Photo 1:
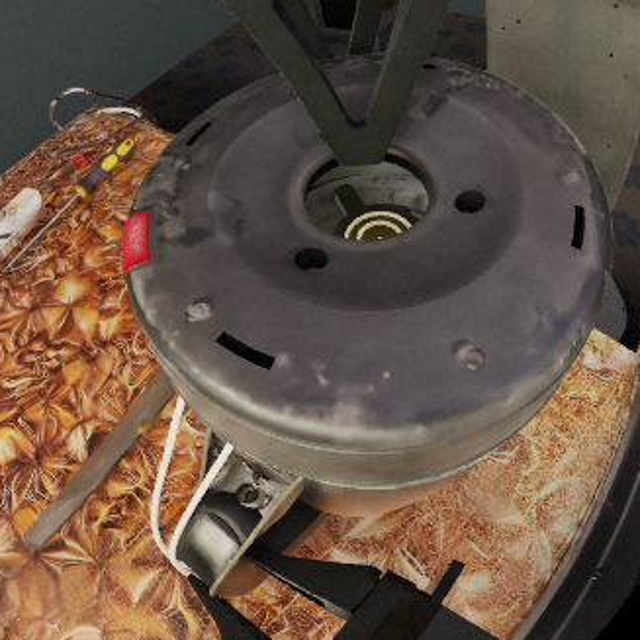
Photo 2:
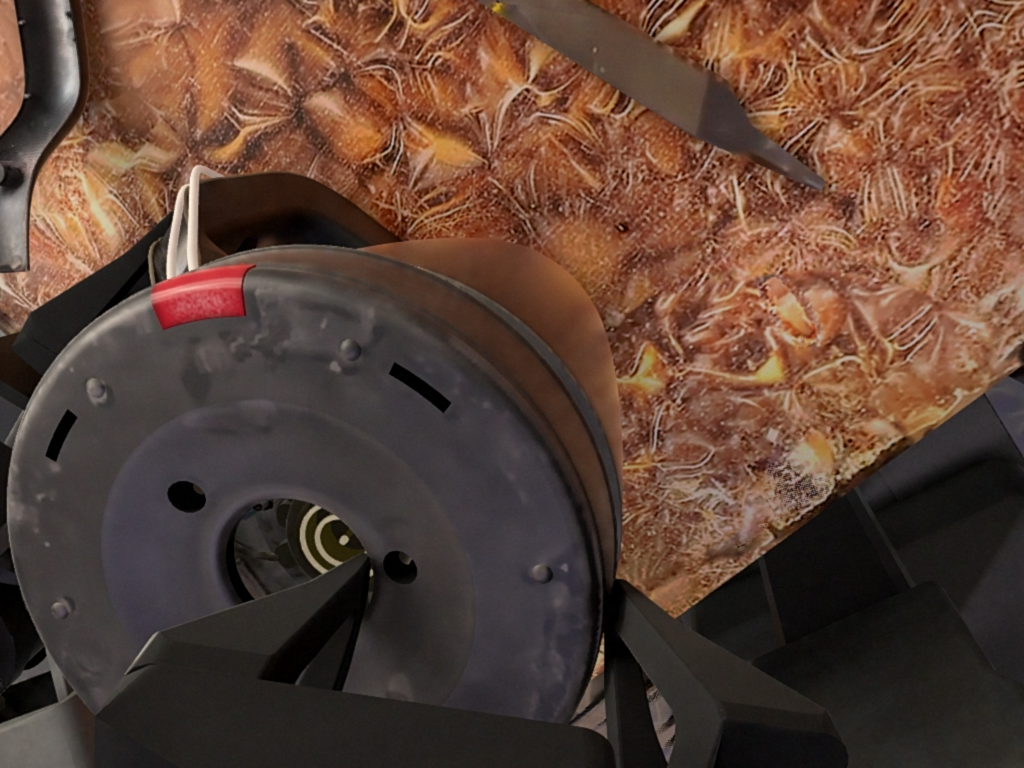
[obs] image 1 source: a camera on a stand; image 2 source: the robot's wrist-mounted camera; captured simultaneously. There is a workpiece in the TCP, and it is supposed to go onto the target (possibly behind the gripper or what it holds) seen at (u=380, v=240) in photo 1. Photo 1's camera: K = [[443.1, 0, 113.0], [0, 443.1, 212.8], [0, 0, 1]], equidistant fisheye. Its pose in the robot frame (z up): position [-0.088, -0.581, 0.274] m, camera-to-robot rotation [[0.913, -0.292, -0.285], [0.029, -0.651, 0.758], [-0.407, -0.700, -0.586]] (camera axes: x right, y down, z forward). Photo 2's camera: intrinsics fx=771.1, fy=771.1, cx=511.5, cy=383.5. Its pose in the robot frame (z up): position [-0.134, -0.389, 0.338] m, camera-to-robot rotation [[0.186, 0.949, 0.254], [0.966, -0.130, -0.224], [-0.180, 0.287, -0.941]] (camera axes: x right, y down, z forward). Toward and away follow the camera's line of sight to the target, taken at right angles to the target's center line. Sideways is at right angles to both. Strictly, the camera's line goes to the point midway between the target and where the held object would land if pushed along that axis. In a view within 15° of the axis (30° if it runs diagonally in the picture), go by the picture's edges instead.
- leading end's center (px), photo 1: [368, 239]
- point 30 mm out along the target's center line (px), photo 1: [379, 170]
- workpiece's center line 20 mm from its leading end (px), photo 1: [366, 193]
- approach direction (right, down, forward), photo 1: [0.41, 0.70, 0.59]
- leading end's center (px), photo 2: [332, 530]
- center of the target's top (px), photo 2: [343, 540]
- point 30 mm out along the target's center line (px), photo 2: [295, 600]
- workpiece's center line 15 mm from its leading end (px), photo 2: [308, 558]
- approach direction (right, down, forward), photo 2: [0.18, -0.29, 0.94]
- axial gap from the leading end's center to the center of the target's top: 3 mm
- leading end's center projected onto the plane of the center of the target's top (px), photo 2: [336, 525]
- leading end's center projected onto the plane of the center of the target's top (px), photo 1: [368, 246]
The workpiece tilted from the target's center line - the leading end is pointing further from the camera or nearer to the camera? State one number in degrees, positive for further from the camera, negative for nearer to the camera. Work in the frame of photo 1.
0
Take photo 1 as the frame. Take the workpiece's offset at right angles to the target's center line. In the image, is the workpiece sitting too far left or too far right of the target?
Left
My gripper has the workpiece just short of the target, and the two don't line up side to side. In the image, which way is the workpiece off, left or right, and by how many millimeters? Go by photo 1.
Left, 4 mm
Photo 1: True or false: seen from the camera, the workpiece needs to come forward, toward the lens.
False
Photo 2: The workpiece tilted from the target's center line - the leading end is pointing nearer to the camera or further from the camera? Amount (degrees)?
0 degrees
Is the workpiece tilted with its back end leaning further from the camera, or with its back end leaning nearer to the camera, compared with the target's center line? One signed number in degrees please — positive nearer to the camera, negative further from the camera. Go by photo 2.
0
